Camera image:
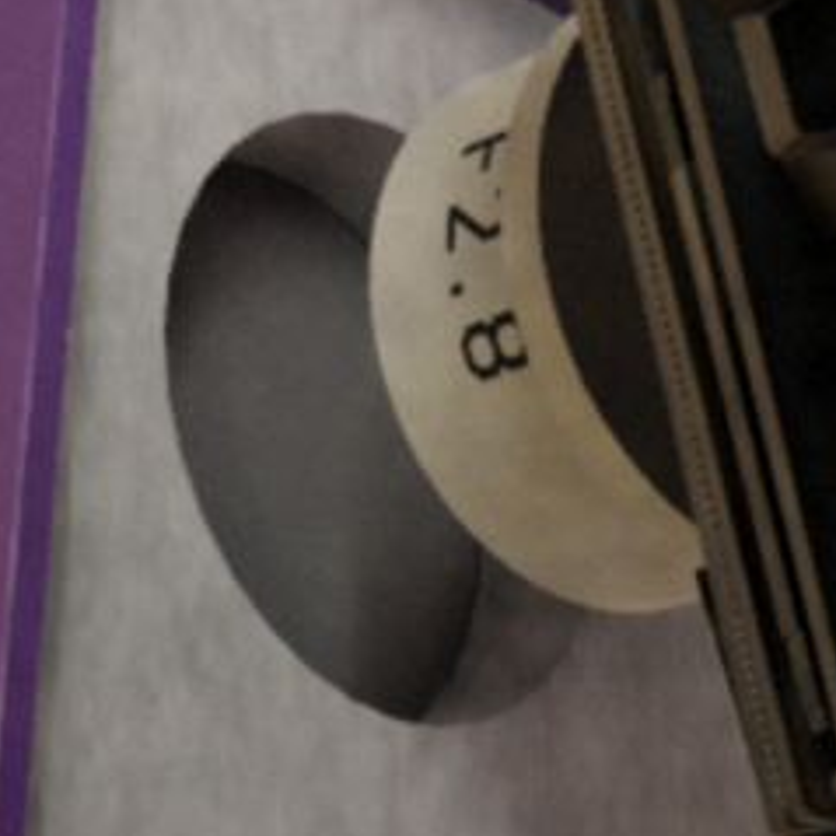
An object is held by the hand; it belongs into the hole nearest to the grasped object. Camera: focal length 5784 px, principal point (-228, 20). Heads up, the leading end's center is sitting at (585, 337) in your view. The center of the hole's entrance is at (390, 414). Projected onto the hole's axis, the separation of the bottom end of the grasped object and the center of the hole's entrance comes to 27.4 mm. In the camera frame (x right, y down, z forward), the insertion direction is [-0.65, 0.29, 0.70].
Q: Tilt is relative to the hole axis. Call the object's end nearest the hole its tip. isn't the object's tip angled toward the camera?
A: no

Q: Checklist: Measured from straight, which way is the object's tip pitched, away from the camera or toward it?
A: The tip is pitched 8° away from the camera.

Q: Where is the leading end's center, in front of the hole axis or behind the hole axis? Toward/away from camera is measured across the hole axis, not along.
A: In front

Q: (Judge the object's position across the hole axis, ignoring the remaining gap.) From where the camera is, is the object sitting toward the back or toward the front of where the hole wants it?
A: front

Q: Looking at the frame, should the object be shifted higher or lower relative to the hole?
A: Lower
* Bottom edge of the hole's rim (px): (495, 718)
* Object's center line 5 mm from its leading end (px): (623, 323)
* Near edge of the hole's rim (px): (188, 483)
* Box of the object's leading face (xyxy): [366, 68, 793, 613]
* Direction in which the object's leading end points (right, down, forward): [-0.55, 0.29, 0.78]
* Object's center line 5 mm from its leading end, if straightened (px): (628, 322)
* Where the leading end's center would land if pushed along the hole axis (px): (357, 414)
